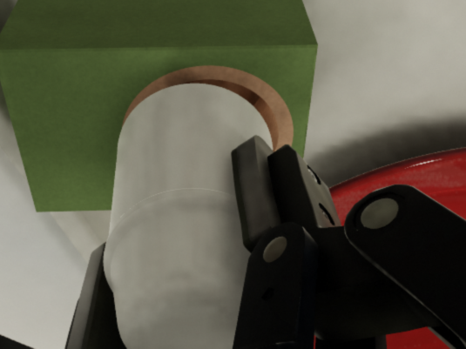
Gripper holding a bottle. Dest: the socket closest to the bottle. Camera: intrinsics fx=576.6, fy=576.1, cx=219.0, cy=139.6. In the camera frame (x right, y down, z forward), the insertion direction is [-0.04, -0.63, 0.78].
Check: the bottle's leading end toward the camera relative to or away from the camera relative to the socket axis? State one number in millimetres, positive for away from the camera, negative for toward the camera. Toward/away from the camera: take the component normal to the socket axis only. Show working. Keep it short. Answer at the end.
Leading end at [195, 152], socket at [207, 139]
Gap along the axis ≈ 17.6 mm
Pushed straight in, it lands at [195, 117]
Its miss has a component of 22.2 px toward the camera
Scale that way ≈ 2.44 px/mm
Offset = 22.2 / 2.44 = 9.1 mm
Final answer: -9.1

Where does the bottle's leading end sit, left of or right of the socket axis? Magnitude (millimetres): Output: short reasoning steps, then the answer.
Leading end at [195, 152], socket at [207, 139]
Gap along the axis ≈ 17.6 mm
Pushed straight in, it lands at [195, 117]
Its miss has a component of 12.3 px left
Scale that way ≈ 3.08 px/mm
Offset = 12.3 / 3.08 = 4.0 mm
Final answer: 4.0 mm left

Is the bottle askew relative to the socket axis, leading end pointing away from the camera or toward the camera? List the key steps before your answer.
If it were straight, the bottle would be seen about 40° from end-on
It's seen about 31° from end-on
Its rear end leans 40 - 31 = 9° toward the camera, so its leading end points away from the camera
Final answer: away

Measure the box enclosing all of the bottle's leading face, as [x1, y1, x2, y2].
[118, 82, 271, 214]

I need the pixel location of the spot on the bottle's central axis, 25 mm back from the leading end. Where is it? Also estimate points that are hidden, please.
[194, 202]

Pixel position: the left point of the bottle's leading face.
[118, 154]

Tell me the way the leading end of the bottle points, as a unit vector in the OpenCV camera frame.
[-0.02, -0.50, 0.87]

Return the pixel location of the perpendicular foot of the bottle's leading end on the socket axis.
[209, 174]

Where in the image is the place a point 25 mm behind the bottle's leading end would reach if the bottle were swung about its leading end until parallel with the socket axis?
[196, 213]

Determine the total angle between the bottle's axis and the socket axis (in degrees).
9
